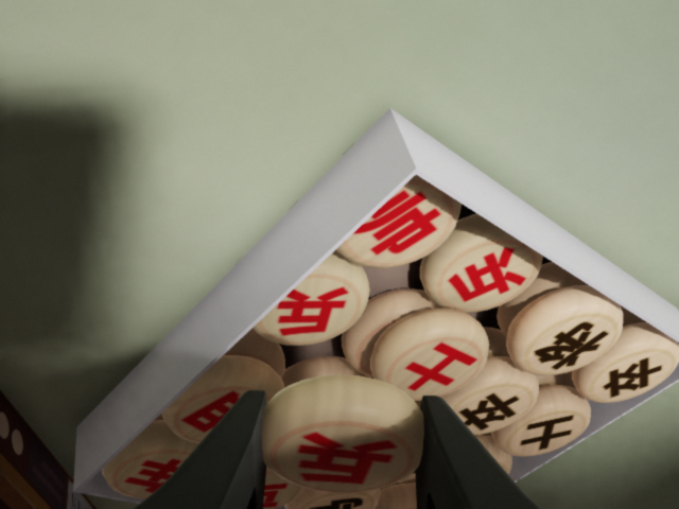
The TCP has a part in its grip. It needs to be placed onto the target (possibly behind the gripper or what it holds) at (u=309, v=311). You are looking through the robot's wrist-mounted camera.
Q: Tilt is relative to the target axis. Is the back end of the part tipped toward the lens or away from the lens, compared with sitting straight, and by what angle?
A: Toward the lens, 1.5°
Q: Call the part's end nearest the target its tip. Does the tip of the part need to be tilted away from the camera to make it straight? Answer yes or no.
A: no
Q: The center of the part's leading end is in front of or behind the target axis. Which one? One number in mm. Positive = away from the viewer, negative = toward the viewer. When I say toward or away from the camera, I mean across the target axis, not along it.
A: -14.1
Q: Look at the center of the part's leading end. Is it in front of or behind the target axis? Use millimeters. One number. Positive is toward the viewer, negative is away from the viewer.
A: 14.1
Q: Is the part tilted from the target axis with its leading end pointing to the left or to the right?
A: right
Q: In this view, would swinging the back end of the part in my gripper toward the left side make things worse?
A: Yes
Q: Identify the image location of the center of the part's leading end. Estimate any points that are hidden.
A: [342, 414]
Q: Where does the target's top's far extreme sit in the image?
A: [317, 347]
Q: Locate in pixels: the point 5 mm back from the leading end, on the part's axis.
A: [342, 442]
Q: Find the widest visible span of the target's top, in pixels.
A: 121 px
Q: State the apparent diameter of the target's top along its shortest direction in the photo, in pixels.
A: 77 px
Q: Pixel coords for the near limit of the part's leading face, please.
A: [333, 368]
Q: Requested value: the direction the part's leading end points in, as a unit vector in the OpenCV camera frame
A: [0.02, -0.72, 0.70]
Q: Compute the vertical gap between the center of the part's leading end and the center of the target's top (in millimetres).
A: 33.7 mm
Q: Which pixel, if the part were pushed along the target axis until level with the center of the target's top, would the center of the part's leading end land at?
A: [307, 264]
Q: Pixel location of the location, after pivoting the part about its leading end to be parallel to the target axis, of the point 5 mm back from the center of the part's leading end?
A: [349, 441]
